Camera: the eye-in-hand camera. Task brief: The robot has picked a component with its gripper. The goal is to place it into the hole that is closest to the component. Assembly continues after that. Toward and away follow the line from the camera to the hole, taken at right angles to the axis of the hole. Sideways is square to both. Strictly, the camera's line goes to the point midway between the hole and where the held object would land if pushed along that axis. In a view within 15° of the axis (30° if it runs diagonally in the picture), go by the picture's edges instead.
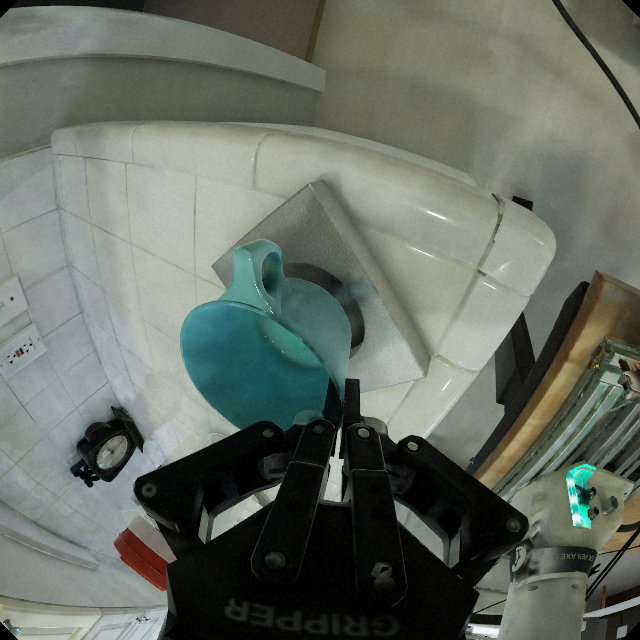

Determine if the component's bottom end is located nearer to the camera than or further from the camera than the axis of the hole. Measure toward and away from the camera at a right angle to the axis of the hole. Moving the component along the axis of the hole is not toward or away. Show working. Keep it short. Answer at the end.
Leading end at [302, 323], hole at [308, 318]
Gap along the axis ≈ 4.5 mm
Pushed straight in, it lands at [305, 320]
Its miss has a component of 3.9 px further from the camera
Scale that way ≈ 1.11 px/mm
Offset = 3.9 / 1.11 = 3.5 mm
So: Further

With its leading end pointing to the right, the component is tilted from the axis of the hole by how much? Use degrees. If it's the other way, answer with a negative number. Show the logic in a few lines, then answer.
Leading end at [302, 323]
50 mm back along its center line: [265, 371]
If it were straight, that would be at [260, 369]
The difference has a component of 5.2 px to the right
At about 1.83 px/mm, that's 5.2 / 1.83 = 2.8 mm
Its tail end leans asin(2.8 / 50) = 3° that way, so its leading end points to the left
So: -3

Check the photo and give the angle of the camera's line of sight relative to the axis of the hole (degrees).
42°
